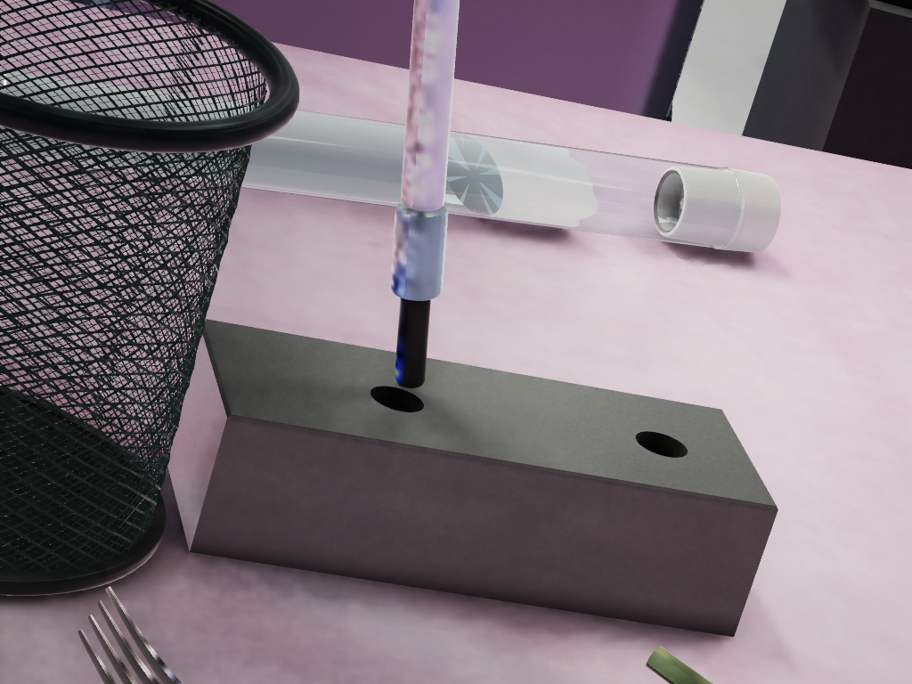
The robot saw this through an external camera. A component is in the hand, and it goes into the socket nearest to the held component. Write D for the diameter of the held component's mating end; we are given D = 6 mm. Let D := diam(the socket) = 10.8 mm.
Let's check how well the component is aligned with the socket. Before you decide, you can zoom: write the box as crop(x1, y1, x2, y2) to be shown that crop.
crop(290, 220, 530, 460)
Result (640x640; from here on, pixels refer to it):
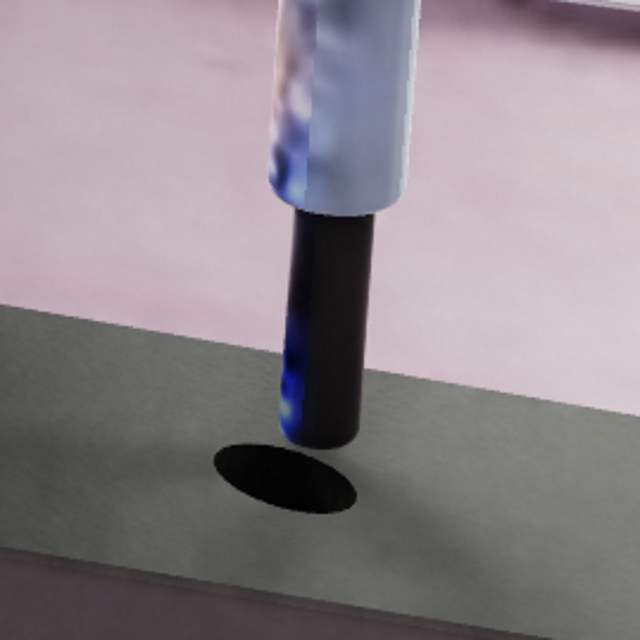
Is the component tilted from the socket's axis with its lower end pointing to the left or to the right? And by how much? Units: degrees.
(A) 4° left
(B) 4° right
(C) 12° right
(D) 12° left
C
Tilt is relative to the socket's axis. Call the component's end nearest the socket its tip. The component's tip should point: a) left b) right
a
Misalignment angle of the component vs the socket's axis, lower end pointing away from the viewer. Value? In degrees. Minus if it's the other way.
0
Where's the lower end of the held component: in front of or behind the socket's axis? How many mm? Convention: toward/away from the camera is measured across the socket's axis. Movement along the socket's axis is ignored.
4 mm behind
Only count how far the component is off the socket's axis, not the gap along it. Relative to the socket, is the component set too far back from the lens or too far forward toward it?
Too far back from the lens, 4 mm.
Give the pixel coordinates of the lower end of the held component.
[318, 439]
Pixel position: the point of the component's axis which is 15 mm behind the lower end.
[331, 249]
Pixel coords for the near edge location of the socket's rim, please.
[276, 506]
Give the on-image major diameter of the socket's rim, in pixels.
149
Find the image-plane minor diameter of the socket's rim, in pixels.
59
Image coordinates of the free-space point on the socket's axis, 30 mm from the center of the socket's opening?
[395, 110]
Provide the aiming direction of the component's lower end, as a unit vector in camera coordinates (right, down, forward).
[-0.07, 0.93, 0.37]
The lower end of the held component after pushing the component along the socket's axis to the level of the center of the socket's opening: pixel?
[311, 461]
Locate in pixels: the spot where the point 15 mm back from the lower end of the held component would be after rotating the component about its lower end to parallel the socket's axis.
[372, 257]
